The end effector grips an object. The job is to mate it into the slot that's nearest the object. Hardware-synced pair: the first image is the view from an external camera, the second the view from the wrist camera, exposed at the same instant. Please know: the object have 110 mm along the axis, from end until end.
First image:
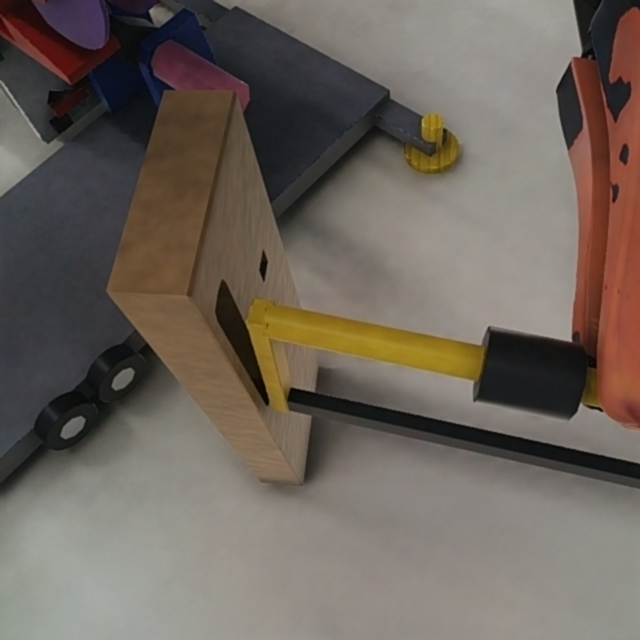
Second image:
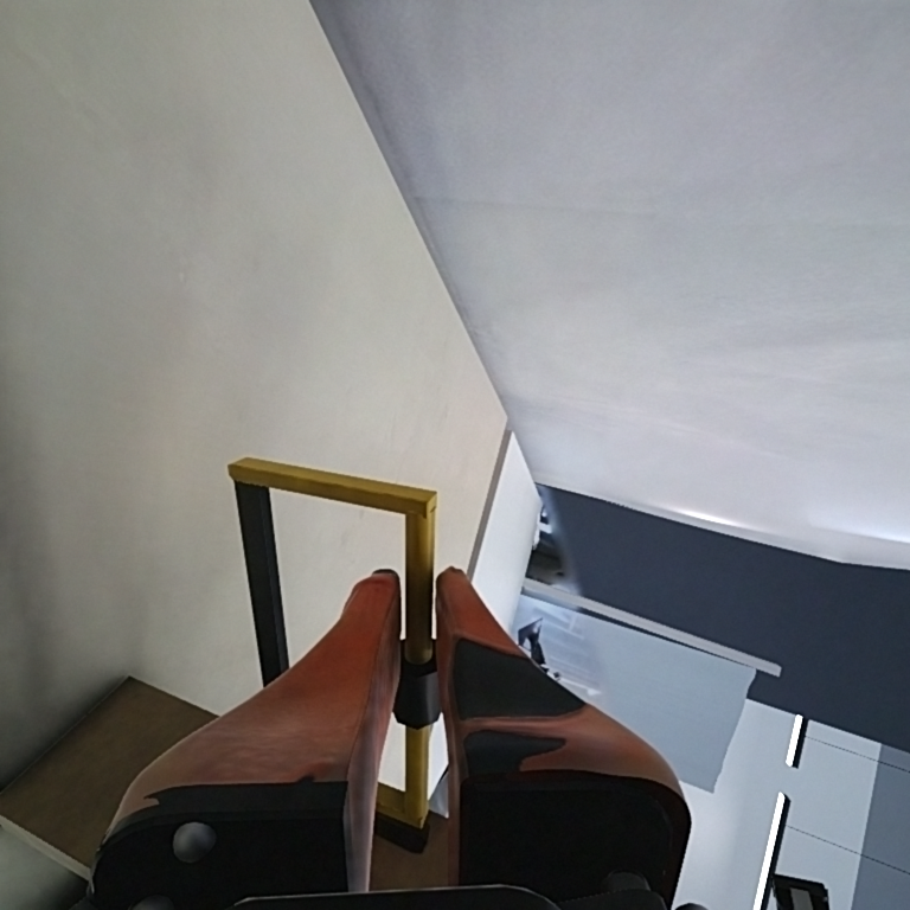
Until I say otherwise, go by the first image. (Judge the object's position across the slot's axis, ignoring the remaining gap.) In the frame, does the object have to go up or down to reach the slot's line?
It has to go up in the frame.
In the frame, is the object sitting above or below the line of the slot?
Below
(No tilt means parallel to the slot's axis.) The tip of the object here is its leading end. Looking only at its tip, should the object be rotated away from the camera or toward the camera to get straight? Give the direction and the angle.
Away from the camera, 2°
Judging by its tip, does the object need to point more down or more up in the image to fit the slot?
down
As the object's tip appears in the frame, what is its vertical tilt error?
Tip tilted up
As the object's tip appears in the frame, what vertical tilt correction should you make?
Tip tilted down
